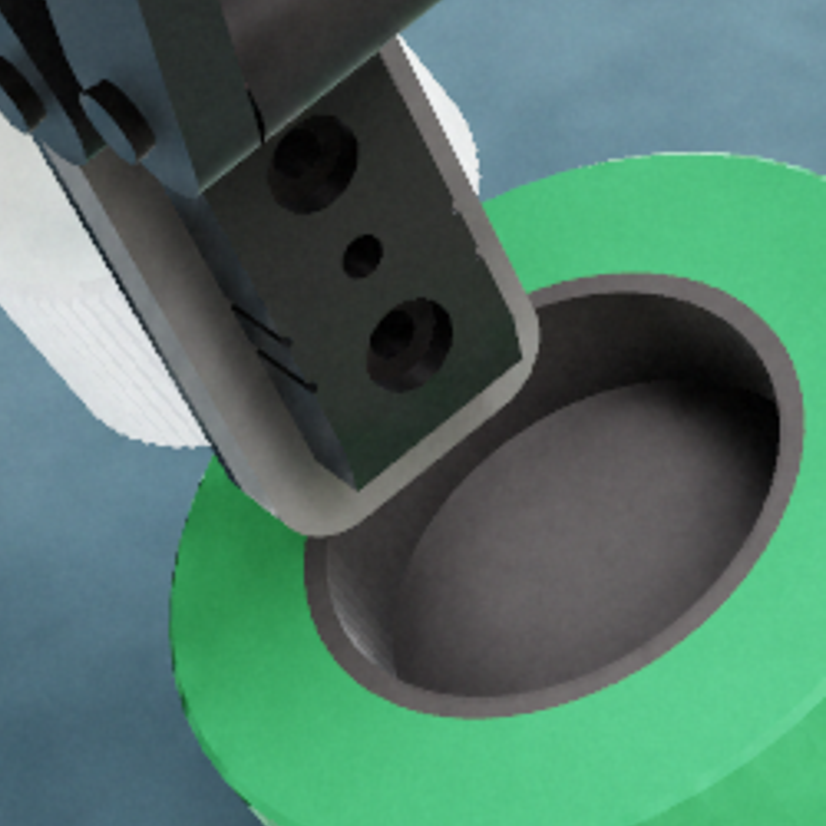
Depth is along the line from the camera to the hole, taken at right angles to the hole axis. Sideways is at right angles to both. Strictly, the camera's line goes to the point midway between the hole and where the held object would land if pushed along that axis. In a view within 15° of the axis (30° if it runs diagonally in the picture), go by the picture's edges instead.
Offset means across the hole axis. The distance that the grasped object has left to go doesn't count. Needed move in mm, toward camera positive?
12.5 mm
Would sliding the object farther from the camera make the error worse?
Yes
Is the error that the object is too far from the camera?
Yes
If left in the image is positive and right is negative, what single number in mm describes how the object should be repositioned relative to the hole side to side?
-5.6 mm
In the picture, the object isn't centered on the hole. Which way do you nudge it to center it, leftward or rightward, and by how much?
Rightward, 5.6 mm
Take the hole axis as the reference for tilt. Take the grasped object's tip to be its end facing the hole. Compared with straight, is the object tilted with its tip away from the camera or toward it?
It's tilted with its tip toward the camera.
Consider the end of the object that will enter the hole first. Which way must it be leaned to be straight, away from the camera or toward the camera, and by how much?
Away from the camera, 2.8°
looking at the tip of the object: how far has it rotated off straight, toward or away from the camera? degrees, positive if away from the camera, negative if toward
-2.8°
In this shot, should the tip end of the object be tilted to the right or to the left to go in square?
It should be tilted to the left.
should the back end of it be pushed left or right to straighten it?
right
